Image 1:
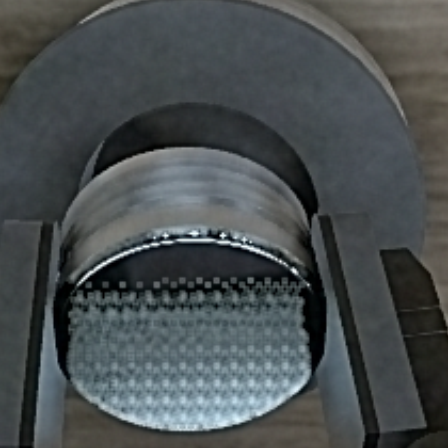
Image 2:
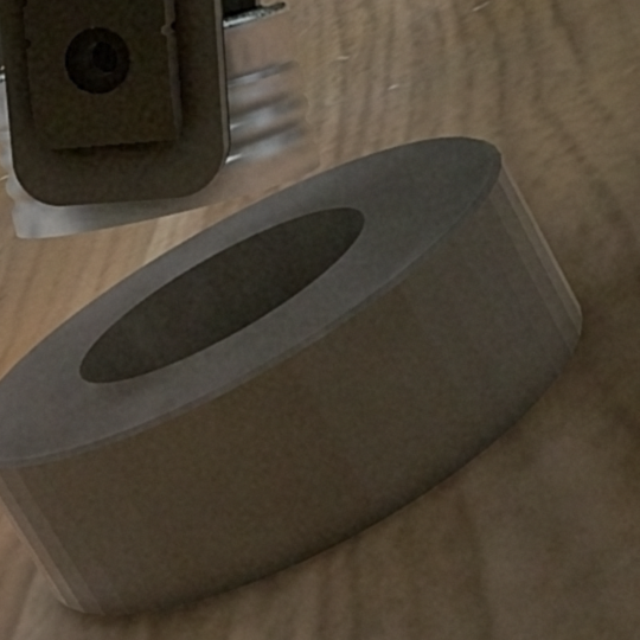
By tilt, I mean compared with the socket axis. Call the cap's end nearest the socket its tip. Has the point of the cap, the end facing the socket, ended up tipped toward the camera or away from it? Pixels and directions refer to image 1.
Toward the camera

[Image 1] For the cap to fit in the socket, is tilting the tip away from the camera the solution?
Yes

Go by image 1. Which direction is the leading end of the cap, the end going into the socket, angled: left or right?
left

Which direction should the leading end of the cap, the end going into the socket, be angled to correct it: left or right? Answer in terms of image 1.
right

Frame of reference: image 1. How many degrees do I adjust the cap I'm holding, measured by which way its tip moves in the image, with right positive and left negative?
13°
